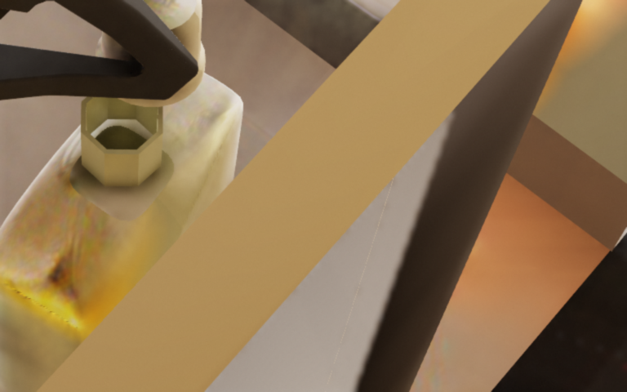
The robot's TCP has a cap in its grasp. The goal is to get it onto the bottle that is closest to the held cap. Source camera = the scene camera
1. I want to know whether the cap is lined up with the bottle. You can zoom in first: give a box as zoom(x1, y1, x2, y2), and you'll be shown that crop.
zoom(40, 0, 280, 240)
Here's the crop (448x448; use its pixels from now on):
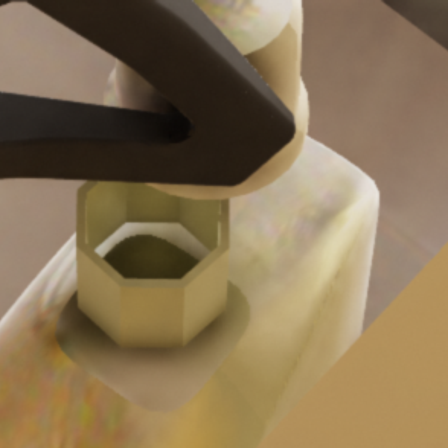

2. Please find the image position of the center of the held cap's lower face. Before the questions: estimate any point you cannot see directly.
x=205, y=121

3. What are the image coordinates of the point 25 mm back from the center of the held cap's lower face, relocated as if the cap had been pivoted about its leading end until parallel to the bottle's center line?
x=209, y=36

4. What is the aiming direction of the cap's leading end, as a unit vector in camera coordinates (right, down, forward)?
[-0.10, 0.60, 0.80]

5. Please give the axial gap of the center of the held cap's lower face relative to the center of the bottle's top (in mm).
16.5 mm

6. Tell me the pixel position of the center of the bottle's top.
x=153, y=219

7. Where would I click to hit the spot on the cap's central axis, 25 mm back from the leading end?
x=211, y=5

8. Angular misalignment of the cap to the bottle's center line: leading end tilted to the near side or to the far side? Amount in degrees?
near side, 12.3°

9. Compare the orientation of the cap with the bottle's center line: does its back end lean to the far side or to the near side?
far side

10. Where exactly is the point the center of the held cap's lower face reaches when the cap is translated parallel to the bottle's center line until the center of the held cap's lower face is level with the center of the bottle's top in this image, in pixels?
x=203, y=173

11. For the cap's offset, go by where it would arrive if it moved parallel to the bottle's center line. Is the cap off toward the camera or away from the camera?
away from the camera

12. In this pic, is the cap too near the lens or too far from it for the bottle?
Too far

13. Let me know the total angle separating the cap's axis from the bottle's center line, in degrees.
12.3°
